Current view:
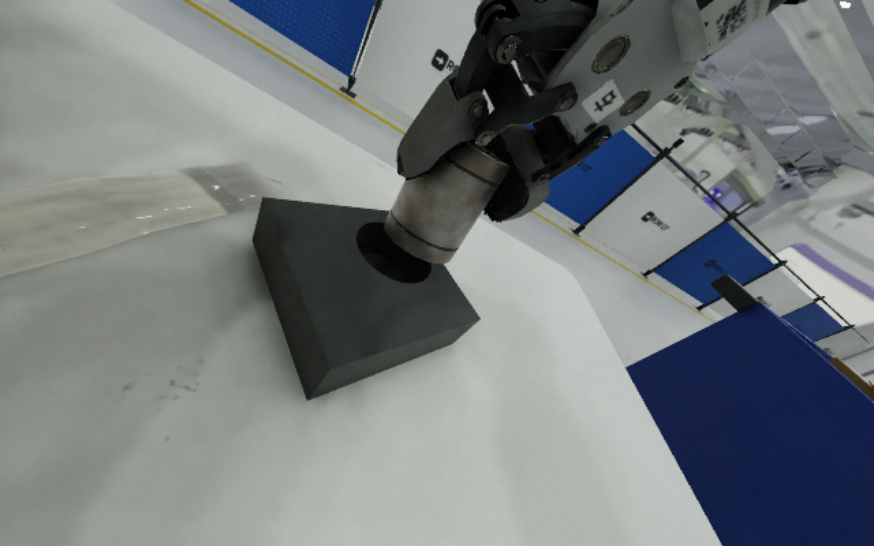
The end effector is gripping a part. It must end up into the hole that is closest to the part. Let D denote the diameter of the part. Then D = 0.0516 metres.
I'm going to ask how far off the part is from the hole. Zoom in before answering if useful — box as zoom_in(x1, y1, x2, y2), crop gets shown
zoom_in(340, 120, 550, 330)
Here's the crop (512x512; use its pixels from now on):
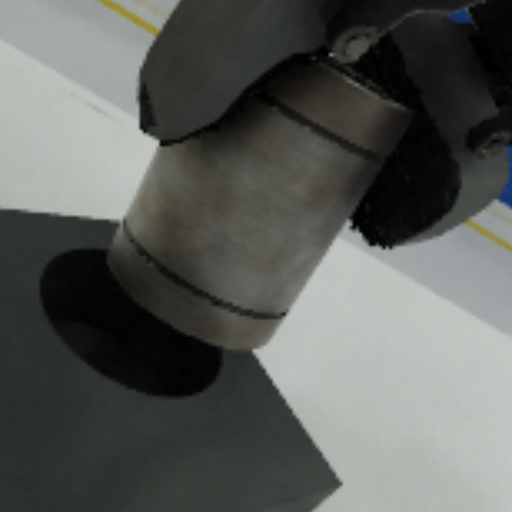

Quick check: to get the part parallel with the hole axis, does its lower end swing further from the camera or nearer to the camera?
Further

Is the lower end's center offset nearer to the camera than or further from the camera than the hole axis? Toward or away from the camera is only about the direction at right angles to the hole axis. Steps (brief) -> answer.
Lower end at [192, 293], hole at [136, 318]
Gap along the axis ≈ 13.5 mm
Pushed straight in, it lands at [169, 325]
Its miss has a component of 13.0 px further from the camera
Scale that way ≈ 1.98 px/mm
Offset = 13.0 / 1.98 = 6.6 mm
Final answer: Further

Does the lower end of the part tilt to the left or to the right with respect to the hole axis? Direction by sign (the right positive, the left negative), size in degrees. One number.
6

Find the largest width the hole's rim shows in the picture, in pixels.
204

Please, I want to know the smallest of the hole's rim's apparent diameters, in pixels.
117

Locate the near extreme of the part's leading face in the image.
[169, 327]

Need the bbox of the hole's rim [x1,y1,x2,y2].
[40, 248, 221, 397]

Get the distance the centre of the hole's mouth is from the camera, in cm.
20.0 cm

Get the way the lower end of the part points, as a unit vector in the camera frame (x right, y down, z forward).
[-0.48, 0.76, 0.45]

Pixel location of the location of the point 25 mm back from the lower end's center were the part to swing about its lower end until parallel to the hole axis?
[239, 226]

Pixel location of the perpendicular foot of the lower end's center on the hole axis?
[158, 285]
